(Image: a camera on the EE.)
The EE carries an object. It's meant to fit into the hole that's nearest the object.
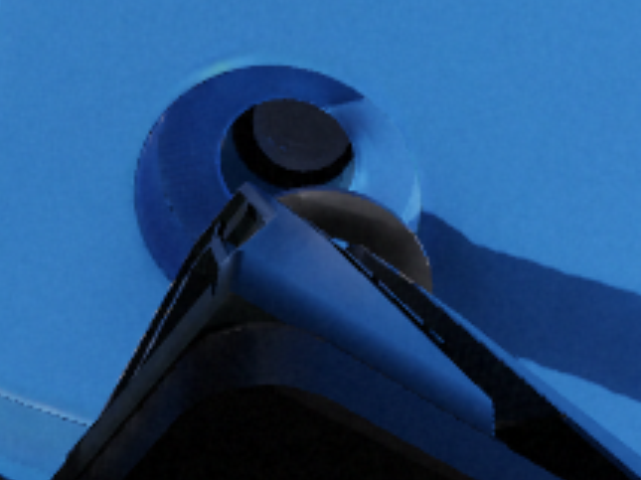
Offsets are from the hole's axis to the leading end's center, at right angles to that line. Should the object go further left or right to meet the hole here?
left

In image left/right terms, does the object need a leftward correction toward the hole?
Yes

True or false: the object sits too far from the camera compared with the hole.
True

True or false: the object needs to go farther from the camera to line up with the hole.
False
